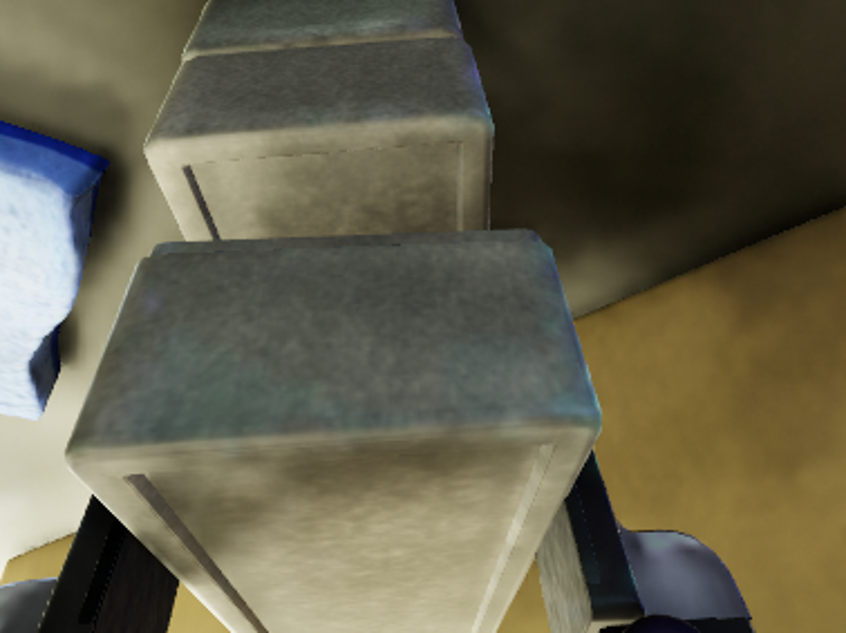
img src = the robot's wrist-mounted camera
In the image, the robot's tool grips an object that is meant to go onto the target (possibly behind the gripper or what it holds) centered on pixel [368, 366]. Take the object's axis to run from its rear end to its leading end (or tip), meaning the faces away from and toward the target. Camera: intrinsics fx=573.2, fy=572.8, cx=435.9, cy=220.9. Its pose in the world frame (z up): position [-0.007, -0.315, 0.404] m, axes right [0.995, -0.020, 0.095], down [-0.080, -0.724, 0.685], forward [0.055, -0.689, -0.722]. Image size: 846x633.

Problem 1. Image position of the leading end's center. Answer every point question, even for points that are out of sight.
(370, 444)
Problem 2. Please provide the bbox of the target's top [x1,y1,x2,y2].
[130, 108, 497, 493]
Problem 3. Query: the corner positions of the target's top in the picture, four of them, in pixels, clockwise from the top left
(130, 138), (497, 108), (480, 474), (304, 493)
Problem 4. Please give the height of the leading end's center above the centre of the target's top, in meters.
0.0162 m
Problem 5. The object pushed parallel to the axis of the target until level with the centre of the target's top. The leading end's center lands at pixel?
(369, 375)
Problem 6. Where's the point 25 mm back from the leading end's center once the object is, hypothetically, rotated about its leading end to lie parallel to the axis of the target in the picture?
(372, 582)
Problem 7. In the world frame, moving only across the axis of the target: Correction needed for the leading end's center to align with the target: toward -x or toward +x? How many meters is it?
0.0000 m
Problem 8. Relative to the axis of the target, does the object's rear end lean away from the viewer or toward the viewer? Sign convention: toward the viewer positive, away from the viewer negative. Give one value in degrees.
-1
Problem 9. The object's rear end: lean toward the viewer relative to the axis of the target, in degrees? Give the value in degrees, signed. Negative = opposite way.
-1
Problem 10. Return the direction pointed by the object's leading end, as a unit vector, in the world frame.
[0.01, 0.02, -1.00]
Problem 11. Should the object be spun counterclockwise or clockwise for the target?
Counterclockwise
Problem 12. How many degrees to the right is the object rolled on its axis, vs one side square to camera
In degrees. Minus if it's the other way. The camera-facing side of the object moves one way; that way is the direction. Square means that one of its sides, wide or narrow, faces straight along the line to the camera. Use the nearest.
-2
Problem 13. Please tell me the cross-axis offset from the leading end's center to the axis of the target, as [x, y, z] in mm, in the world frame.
[0.0, 3.9, 0.0]
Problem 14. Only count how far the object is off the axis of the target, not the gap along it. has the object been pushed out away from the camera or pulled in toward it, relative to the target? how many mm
pushed out away from the camera, 3.8 mm
